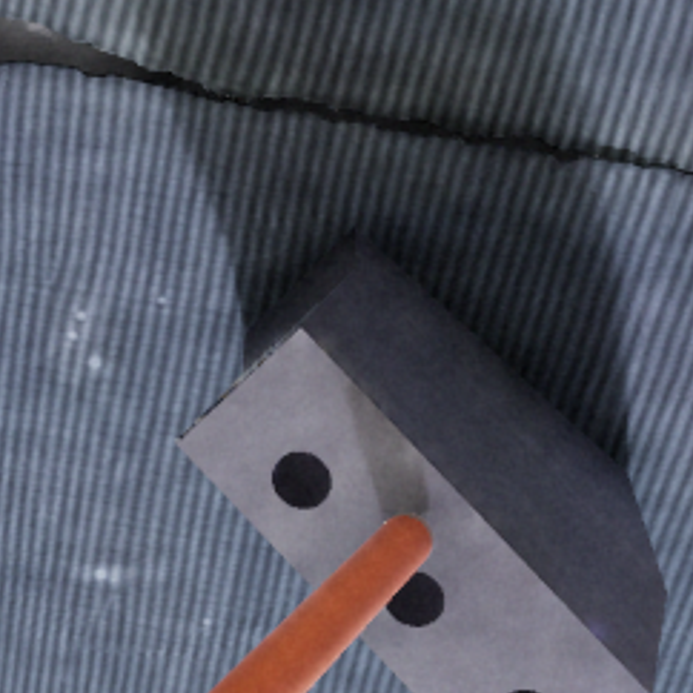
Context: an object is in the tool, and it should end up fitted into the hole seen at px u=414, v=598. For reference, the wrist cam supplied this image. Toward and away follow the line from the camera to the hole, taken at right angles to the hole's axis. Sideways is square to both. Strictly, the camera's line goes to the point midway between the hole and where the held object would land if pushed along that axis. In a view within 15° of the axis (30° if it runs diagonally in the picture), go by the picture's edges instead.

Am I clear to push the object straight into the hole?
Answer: Not yet. Swing the object's tail end 6° right and 2° to the far side, pivoting on its leading end. Move the object 5.0 mm right and 10.7 mm to the far side. Then guide it straight in.
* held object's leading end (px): x=409, y=537
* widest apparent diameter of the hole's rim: 62 px
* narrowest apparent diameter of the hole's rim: 55 px
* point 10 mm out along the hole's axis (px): x=402, y=624
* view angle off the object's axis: 22°
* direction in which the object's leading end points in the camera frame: [0.43, -0.25, 0.87]
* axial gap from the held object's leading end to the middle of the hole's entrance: 3.2 mm
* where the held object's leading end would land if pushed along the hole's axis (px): x=412, y=530
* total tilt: 6°
